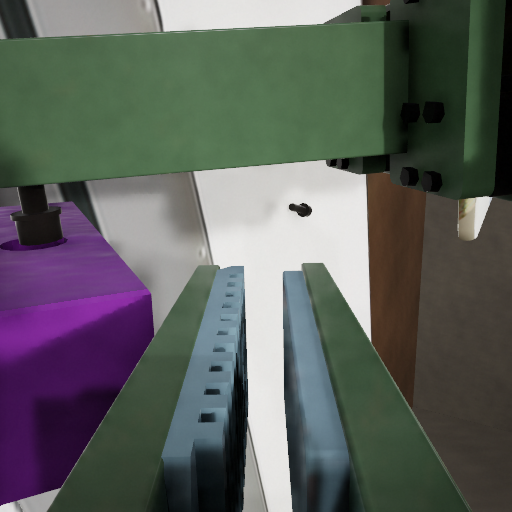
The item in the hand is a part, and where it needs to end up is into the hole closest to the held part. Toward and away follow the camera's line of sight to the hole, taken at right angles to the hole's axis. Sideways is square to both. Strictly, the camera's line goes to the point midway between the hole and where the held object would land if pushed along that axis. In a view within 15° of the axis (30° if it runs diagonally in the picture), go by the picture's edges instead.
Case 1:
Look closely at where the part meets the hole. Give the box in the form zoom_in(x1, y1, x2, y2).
zoom_in(0, 140, 150, 290)
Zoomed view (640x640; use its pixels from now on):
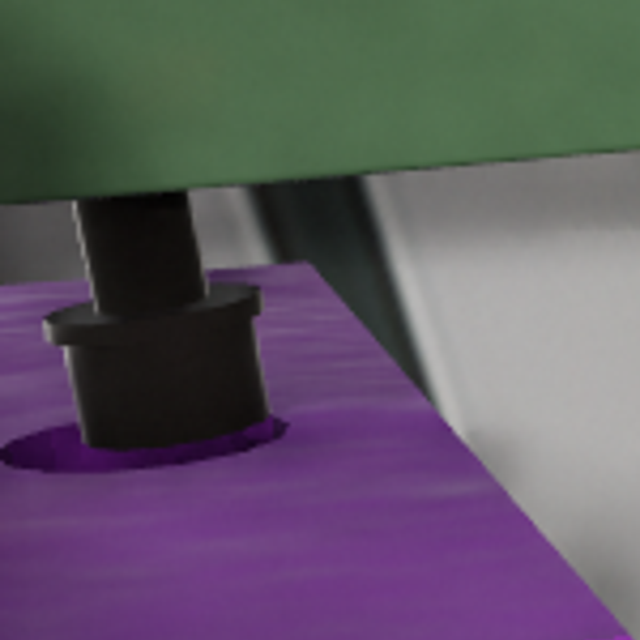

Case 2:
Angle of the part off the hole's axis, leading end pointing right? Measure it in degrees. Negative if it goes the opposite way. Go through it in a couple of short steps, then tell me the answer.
Leading end at (179, 427)
10 mm back along its center line: (135, 218)
If it were straight, that would be at (152, 217)
The difference has a component of 16.7 px left
At about 23.41 px/mm, that's 16.7 / 23.41 = 0.7 mm
Its rear end leans asin(0.7 / 10) = 4° that way, so its leading end points right
So: +4

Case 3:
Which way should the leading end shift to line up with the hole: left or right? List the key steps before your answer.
Leading end at (179, 427), hole at (145, 439)
Gap along the axis ≈ 0.5 mm
Pushed straight in, it lands at (180, 437)
Its miss has a component of 34.7 px right
Scale that way ≈ 22.8 px/mm
Offset = 34.7 / 22.8 = 1.5 mm
So: left
